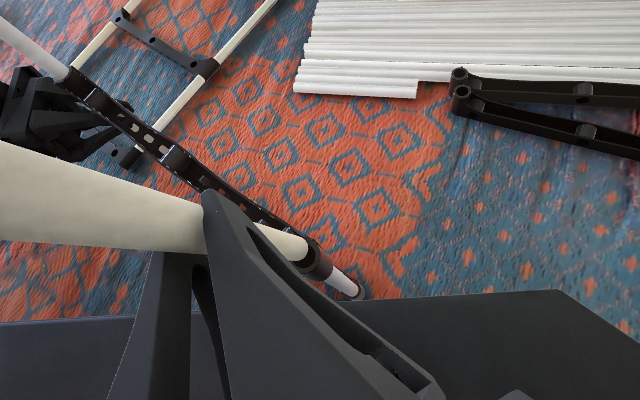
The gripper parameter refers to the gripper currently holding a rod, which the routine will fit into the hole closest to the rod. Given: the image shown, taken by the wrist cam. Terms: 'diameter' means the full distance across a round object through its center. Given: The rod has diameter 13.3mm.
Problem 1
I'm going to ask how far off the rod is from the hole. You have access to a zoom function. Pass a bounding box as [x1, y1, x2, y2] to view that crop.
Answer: [250, 200, 350, 300]
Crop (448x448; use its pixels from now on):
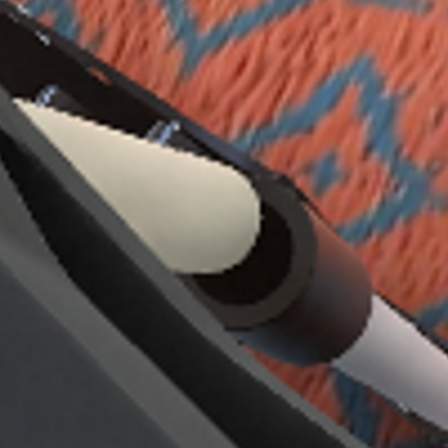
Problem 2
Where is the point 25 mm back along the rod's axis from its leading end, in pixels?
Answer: [140, 204]
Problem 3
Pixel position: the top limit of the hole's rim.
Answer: [242, 197]
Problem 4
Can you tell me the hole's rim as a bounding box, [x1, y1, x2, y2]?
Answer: [189, 198, 293, 306]
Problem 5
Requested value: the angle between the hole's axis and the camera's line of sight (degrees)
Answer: 20°
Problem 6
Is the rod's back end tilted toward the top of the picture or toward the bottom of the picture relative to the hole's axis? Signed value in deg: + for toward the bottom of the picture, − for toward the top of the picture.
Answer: 10
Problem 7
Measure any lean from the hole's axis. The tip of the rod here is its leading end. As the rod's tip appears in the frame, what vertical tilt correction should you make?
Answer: Tip tilted down
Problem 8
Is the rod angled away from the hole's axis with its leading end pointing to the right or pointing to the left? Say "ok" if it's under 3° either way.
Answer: ok
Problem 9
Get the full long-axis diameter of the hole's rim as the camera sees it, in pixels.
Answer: 110 px
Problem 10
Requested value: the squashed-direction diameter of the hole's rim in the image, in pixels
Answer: 101 px
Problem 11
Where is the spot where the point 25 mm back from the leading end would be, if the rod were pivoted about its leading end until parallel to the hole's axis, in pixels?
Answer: [136, 166]
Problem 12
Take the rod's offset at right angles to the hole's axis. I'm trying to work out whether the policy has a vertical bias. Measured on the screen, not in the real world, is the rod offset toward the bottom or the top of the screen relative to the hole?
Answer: Top
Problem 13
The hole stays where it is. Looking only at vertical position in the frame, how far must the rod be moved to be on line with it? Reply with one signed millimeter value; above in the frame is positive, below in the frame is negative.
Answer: -3 mm
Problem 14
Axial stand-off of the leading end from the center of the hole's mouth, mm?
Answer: 5 mm
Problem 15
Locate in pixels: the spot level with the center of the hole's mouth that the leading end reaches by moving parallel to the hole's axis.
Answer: [219, 226]
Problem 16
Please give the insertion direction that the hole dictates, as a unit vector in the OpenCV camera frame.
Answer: [0.24, 0.35, 0.90]
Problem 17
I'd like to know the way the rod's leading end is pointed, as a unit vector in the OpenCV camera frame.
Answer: [0.22, 0.19, 0.96]
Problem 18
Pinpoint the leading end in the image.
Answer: [207, 217]
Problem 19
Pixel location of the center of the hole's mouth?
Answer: [241, 251]
